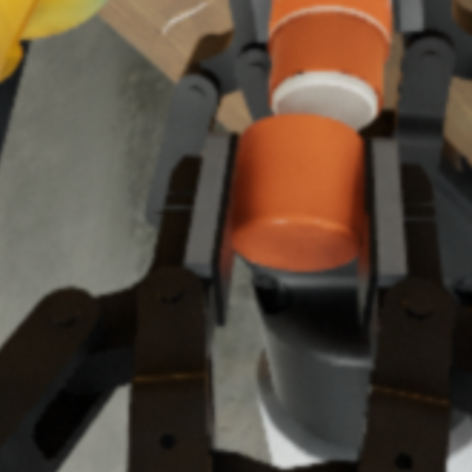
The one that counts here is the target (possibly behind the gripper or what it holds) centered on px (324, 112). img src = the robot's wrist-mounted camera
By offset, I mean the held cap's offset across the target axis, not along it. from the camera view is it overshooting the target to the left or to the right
to the left
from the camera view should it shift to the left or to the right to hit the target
to the right
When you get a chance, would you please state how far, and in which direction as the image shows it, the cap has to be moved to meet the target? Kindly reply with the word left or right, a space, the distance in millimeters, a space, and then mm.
right 5 mm
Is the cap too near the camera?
No
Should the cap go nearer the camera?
Yes
